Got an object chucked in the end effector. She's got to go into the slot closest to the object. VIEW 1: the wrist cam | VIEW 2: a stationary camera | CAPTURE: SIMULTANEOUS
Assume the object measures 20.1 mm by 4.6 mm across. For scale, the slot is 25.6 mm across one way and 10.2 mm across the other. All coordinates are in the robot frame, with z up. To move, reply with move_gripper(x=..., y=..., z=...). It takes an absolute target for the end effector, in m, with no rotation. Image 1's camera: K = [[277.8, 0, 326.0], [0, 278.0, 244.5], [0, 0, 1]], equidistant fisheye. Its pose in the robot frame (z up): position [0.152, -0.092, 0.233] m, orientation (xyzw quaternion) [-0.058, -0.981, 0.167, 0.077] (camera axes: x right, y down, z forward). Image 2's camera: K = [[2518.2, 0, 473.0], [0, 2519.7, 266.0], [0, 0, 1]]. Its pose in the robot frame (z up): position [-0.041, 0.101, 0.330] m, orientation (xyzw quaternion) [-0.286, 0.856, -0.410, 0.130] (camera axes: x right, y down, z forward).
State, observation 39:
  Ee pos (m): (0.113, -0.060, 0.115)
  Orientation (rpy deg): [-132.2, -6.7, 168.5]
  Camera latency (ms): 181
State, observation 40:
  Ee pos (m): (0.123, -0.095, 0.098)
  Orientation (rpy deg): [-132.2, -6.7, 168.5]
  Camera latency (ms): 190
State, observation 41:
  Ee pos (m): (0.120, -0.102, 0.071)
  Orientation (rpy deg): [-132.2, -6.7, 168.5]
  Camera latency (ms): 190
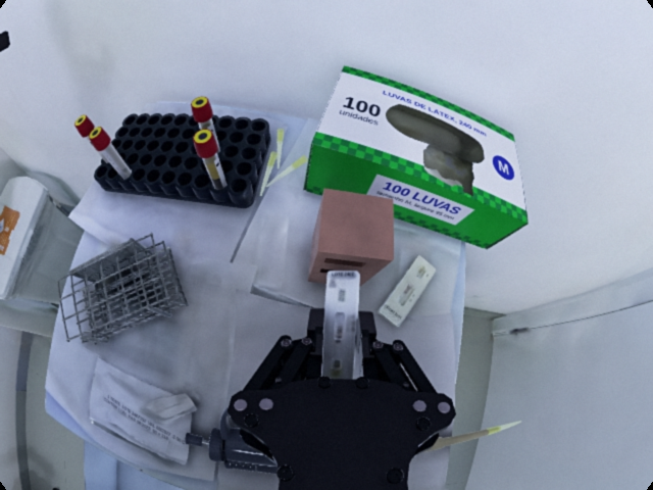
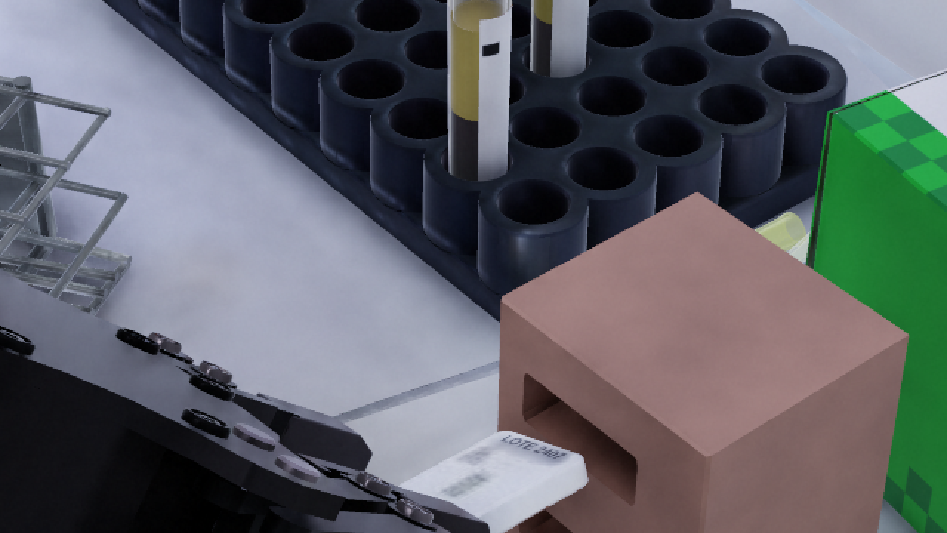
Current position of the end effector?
(0.120, -0.102, 0.071)

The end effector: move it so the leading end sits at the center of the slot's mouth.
move_gripper(x=0.118, y=-0.108, z=0.071)
